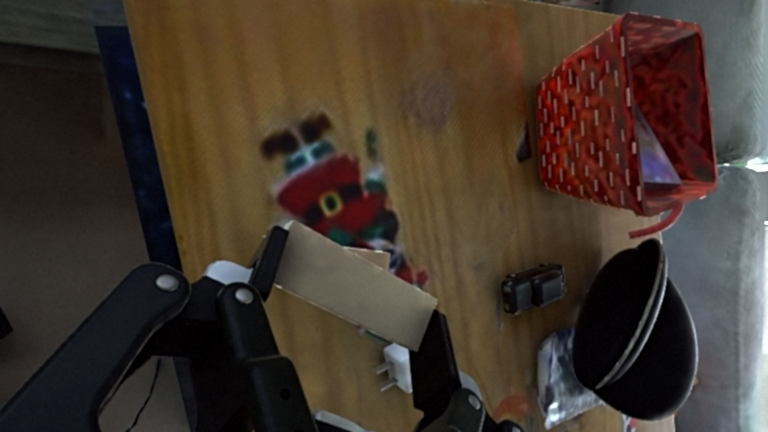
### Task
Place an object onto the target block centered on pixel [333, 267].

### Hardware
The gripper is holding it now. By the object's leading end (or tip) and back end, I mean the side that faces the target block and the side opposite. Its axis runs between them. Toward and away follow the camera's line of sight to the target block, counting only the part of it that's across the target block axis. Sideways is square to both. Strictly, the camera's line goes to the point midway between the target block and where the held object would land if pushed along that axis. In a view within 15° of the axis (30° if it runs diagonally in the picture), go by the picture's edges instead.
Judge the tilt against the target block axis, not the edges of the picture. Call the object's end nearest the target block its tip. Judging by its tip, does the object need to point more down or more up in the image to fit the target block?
up
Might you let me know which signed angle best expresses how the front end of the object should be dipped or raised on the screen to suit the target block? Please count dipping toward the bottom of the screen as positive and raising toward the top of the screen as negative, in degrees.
-7°
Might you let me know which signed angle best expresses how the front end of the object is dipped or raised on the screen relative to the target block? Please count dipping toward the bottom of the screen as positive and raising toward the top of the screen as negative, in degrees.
+7°
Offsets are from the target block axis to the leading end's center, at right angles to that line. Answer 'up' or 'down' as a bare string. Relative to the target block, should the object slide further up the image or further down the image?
up
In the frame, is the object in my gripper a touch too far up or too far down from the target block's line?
down
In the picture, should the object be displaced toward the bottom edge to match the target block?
No
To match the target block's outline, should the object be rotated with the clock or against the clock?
against
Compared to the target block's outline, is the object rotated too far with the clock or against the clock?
with
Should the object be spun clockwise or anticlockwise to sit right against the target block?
anticlockwise
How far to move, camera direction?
11.4 mm away from the camera.
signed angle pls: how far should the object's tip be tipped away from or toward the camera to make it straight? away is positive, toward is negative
-6°
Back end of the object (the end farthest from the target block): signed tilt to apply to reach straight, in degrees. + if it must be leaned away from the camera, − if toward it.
6°
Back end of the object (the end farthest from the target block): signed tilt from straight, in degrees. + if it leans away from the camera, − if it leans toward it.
-6°
